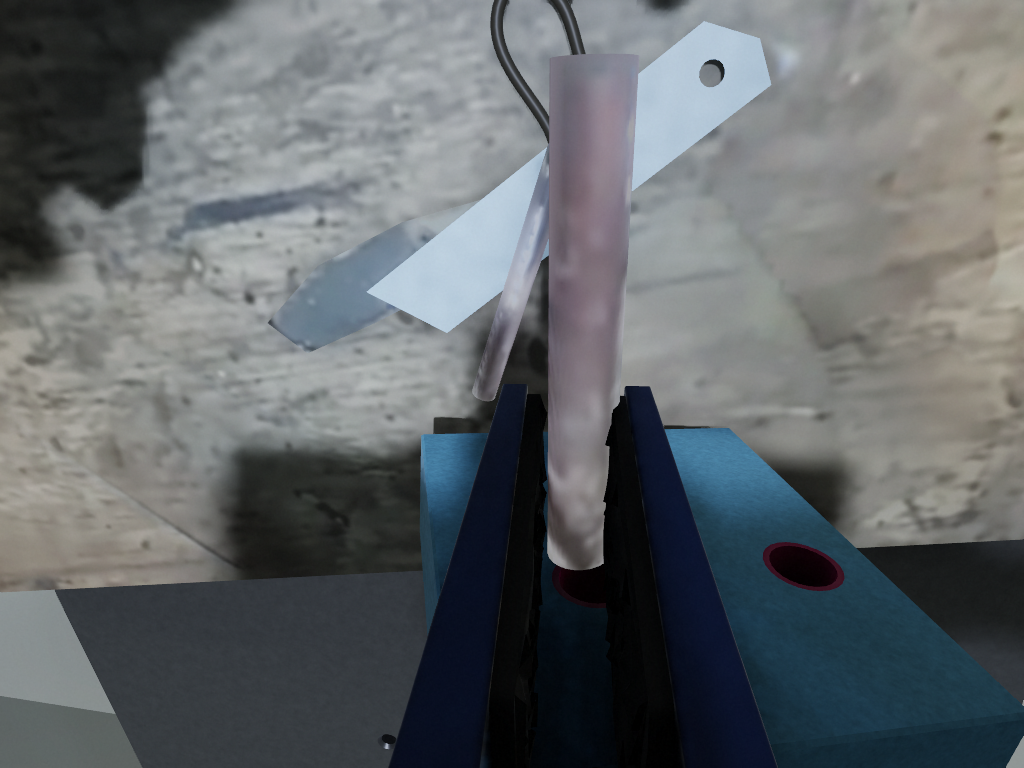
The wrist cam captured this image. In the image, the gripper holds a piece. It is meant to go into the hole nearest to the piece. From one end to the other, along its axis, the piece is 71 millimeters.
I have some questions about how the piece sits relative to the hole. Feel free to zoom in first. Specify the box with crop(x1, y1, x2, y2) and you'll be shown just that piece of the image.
crop(390, 270, 770, 650)
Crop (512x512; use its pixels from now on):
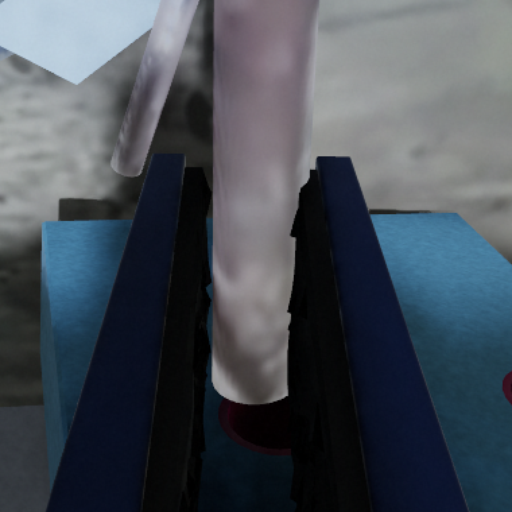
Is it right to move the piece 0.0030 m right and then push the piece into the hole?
No. Swing the piece's rear end 5° right, pivoting on its leading end. Then make that move, and guide it straight in.
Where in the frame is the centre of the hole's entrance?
x=274, y=418
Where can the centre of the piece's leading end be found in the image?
x=255, y=378
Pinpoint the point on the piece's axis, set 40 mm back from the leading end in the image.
x=264, y=58
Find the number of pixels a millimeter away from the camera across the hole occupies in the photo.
5.4
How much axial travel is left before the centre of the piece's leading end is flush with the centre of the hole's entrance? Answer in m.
0.0054 m
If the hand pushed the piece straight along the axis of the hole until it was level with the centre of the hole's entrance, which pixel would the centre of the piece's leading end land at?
x=249, y=414
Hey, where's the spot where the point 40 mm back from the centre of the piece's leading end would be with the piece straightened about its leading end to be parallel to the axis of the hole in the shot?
x=299, y=58
